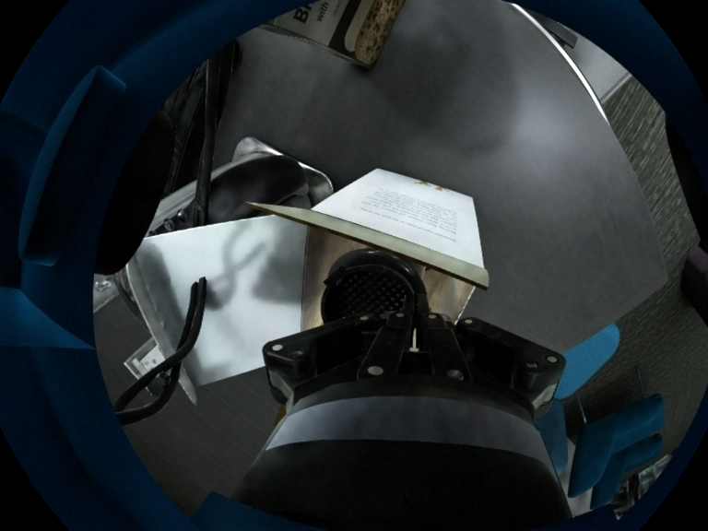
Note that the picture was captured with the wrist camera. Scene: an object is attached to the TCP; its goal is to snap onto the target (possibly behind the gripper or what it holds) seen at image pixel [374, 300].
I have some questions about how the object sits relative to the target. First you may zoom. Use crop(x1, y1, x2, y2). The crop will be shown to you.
crop(310, 190, 500, 380)
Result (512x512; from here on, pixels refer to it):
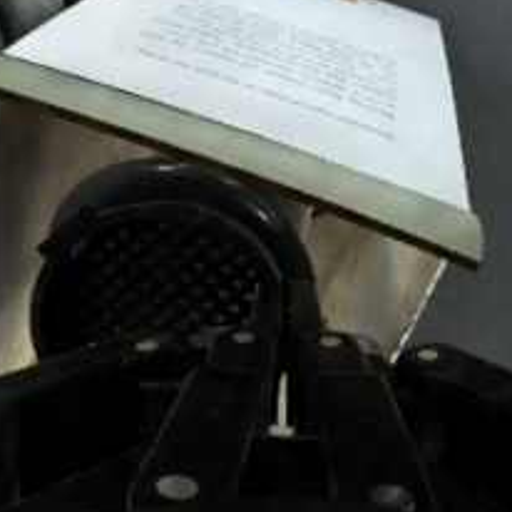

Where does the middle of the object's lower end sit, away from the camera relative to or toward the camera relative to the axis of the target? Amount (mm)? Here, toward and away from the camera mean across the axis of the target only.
toward, 6.7 mm

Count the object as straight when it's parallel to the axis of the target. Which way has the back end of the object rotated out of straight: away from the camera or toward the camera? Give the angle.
Toward the camera, 13°

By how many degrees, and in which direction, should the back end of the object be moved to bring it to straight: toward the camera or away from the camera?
13°, away from the camera

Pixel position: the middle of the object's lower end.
(170, 309)

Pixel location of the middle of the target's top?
(173, 299)

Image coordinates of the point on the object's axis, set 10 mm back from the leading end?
(159, 324)

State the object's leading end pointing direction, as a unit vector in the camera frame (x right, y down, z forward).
[0.35, -0.27, 0.90]

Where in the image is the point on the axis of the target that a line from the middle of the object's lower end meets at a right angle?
(161, 324)

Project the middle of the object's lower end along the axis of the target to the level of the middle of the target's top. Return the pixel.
(183, 283)
